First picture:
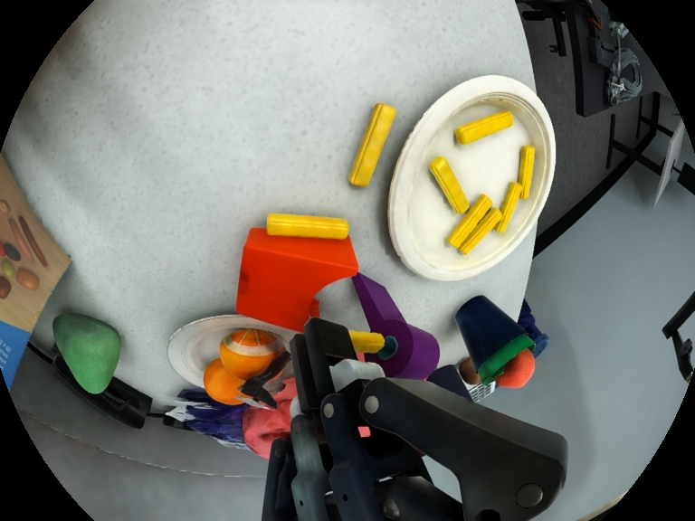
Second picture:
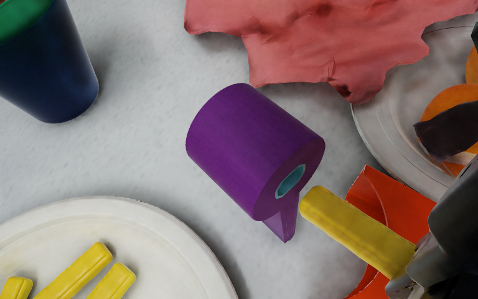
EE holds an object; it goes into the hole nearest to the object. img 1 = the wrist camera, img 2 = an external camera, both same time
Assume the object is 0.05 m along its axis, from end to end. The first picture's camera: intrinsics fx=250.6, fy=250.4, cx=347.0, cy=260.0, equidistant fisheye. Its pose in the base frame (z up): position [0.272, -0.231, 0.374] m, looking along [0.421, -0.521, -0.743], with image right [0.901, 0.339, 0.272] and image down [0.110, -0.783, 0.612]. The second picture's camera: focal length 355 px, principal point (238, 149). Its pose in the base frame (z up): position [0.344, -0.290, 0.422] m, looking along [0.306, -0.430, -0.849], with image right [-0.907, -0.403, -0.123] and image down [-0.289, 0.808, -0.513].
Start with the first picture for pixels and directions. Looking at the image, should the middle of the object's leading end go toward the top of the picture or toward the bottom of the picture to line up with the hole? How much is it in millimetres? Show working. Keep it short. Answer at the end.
Leading end at (377, 343), hole at (387, 348)
Gap along the axis ≈ 8.0 mm
Pushed straight in, it lands at (385, 345)
Its miss has a component of 2.3 px toward the top of the picture
Scale that way ≈ 1.56 px/mm
Offset = 2.3 / 1.56 = 1.5 mm
Final answer: 1.5 mm down
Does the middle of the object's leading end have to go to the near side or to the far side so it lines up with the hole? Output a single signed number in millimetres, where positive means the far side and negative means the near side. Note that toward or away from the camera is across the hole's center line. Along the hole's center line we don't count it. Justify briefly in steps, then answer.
The first picture: leading end at (377, 343), hole at (387, 348)
The second picture: leading end at (306, 197), hole at (290, 181)
Let g be the gap along the axis, d the offset away from the first picture's camera, and s the offset downward in the first picture
s ≈ -1.4 mm
In the first picture it looks 6.2 mm out along the axis: 0.6 g + 0.8 d + 0.01 s = 6.2
In the second picture it looks 8.3 mm out along the axis: 0.95 g + 0.27 d - 0.12 s = 8.3
Solving: g = 8.1 mm, d = 1.7 mm
Final answer: -1.7
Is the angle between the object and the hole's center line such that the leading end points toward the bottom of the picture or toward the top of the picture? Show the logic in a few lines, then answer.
Leading end at (377, 343)
20 mm back along its center line: (356, 342)
If it were straight, that would be at (356, 336)
The difference has a component of 5.3 px toward the bottom of the picture
At about 1.77 px/mm, that's 5.3 / 1.77 = 3.0 mm
Its tail end leans asin(3.0 / 20) = 9° that way, so its leading end points toward the top of the picture
Final answer: Up
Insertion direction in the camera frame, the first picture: [0.69, 0.41, 0.59]
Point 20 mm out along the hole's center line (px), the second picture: (333, 217)
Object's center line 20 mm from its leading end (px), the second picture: (354, 229)
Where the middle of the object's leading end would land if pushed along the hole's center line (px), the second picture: (290, 183)
